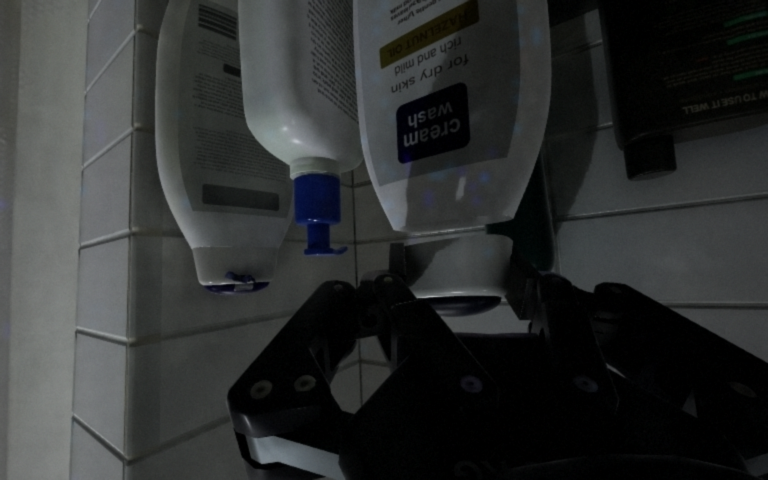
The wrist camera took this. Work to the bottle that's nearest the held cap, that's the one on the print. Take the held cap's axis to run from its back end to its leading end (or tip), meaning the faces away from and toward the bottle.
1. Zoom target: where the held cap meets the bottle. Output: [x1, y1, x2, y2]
[350, 170, 560, 380]
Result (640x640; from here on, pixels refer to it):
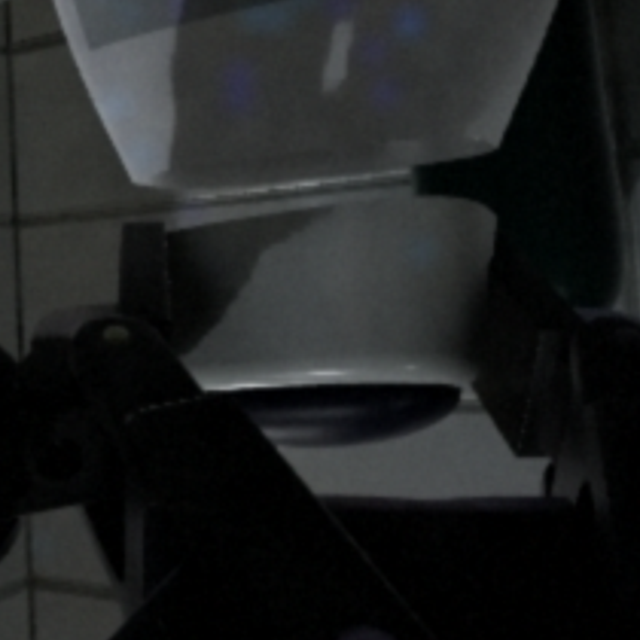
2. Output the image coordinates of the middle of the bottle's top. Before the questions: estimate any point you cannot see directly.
(303, 166)
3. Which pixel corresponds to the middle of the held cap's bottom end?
(305, 235)
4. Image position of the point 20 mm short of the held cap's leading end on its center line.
(311, 354)
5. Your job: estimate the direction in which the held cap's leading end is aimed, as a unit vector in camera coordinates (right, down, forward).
[0.01, -0.97, 0.26]
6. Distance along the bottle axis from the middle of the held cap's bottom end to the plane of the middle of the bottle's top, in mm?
11 mm
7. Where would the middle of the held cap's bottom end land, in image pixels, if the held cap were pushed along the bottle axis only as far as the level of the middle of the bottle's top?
(301, 168)
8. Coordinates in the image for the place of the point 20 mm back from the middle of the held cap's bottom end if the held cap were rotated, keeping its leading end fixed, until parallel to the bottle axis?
(313, 355)
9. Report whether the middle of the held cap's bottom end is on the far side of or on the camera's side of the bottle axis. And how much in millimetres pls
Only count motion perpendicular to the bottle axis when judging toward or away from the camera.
Hard to tell from this view: somewhere between 5 mm to the camera's side and 12 mm to the far side. I'd look again from closer, or from another side.
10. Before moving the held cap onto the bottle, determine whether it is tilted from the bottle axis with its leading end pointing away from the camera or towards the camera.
away
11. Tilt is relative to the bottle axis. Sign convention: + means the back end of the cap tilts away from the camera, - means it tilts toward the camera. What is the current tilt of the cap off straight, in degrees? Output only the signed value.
-10
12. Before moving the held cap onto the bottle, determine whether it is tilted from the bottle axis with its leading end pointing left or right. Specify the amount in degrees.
1° right
